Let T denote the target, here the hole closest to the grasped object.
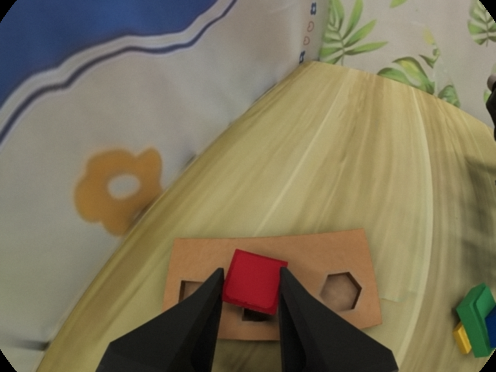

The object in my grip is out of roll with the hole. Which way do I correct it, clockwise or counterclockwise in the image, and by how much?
Counterclockwise, by 15°.

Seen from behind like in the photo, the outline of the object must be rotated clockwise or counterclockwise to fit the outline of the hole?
counterclockwise

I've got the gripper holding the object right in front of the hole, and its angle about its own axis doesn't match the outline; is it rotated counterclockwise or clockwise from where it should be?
It's rotated 15° clockwise from where it should be.

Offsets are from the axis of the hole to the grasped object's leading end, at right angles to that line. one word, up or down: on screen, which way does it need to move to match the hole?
down

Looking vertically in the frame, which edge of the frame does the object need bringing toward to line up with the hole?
The bottom edge

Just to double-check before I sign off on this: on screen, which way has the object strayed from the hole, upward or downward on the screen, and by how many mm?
Upward, 6 mm

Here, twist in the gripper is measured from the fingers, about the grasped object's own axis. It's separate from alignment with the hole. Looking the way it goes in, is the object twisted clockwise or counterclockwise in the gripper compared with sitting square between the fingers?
It's twisted clockwise in the gripper.

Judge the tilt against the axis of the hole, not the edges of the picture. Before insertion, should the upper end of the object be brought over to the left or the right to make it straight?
left

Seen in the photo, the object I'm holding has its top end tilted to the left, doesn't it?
No

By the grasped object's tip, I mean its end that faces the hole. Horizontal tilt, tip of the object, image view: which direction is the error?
Left

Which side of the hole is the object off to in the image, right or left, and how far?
Left, 6 mm

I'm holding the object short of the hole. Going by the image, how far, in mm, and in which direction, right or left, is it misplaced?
6 mm, left

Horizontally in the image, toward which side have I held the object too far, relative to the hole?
The left.
